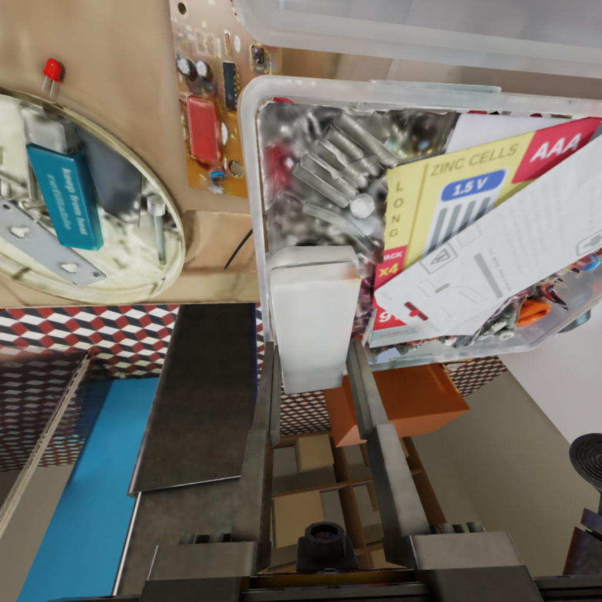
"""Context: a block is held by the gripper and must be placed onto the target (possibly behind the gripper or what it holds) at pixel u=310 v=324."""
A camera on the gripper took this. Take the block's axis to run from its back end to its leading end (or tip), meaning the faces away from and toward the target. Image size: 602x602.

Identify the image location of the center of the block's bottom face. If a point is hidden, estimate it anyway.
(312, 333)
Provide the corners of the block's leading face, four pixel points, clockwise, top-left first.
(270, 269), (356, 261), (338, 372), (284, 379)
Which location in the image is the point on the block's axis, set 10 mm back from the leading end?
(315, 348)
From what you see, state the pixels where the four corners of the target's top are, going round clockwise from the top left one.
(262, 265), (361, 256), (338, 359), (277, 367)
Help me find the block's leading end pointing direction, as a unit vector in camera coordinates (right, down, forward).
[-0.13, -0.66, 0.74]
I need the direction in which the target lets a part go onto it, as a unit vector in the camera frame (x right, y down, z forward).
[-0.15, -0.71, 0.68]
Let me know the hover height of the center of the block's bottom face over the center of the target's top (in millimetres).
6
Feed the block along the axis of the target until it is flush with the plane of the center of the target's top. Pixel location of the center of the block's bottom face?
(310, 323)
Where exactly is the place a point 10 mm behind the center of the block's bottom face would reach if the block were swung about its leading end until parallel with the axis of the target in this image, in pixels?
(316, 349)
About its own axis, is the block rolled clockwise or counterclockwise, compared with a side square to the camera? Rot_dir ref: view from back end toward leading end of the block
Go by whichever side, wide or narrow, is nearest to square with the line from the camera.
clockwise
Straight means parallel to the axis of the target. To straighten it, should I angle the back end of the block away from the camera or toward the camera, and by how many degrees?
Away from the camera, 4 degrees
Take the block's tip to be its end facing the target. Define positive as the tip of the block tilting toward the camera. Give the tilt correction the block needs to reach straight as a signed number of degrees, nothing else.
4
